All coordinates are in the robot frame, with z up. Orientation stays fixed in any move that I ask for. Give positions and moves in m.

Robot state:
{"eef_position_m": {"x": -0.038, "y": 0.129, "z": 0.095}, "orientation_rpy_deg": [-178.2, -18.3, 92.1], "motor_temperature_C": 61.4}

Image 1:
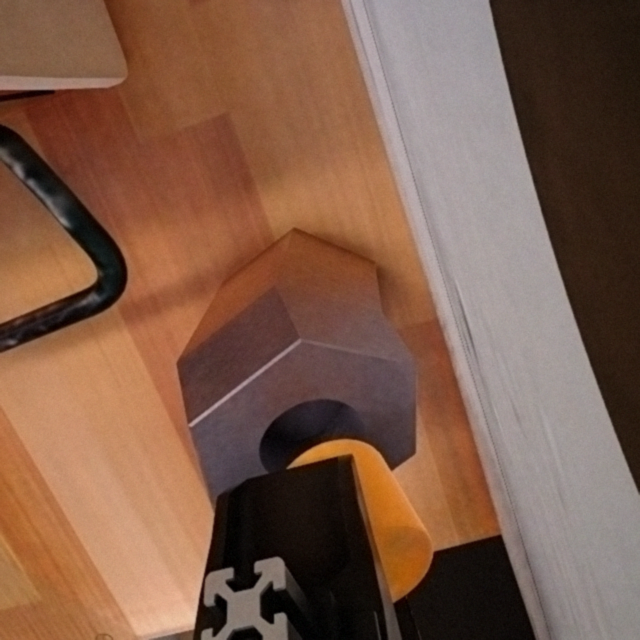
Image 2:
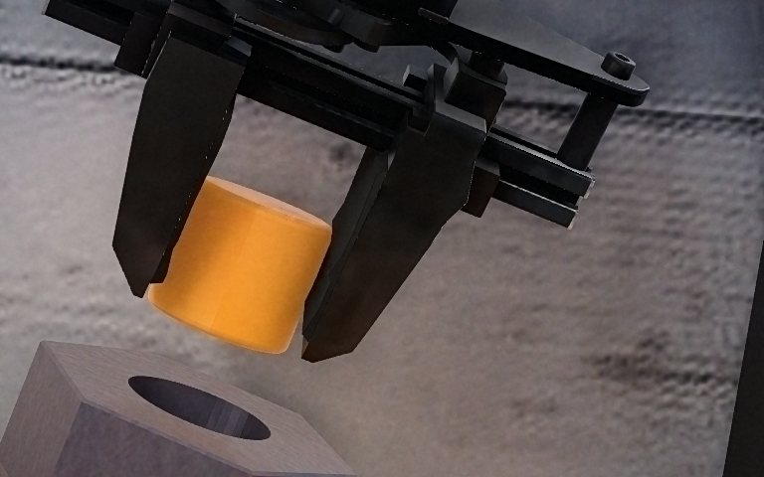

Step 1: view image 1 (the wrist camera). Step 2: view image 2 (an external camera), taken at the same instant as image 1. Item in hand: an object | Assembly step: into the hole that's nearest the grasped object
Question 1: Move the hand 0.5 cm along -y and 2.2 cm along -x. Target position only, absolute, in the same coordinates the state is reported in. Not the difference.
{"x": -0.060, "y": 0.124, "z": 0.095}
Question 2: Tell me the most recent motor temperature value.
61.4 C
